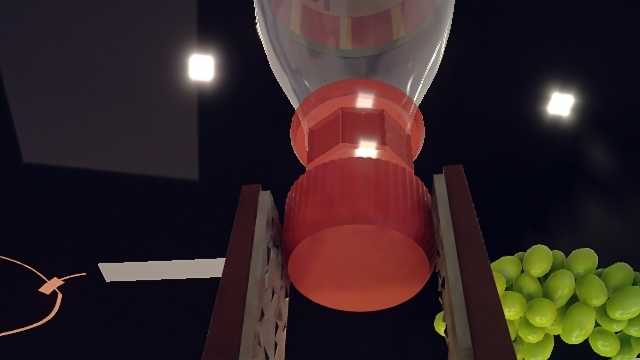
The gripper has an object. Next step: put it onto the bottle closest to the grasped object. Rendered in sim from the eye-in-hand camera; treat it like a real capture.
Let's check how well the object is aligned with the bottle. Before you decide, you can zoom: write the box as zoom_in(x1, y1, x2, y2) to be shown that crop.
zoom_in(270, 90, 480, 300)
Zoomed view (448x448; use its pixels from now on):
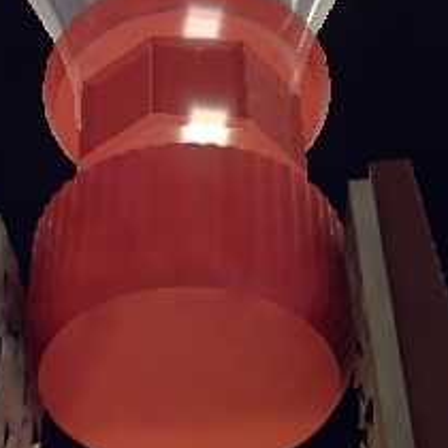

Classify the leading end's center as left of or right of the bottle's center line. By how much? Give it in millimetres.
0 mm

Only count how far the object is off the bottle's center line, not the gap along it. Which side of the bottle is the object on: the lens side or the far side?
the lens side

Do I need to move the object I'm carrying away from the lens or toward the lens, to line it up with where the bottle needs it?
I need to move it away from the lens.
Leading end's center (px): [188, 255]
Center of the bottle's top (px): [188, 200]
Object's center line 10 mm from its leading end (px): [188, 334]
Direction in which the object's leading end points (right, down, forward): [0.04, -0.70, 0.71]
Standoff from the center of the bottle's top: 10 mm
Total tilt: 1°
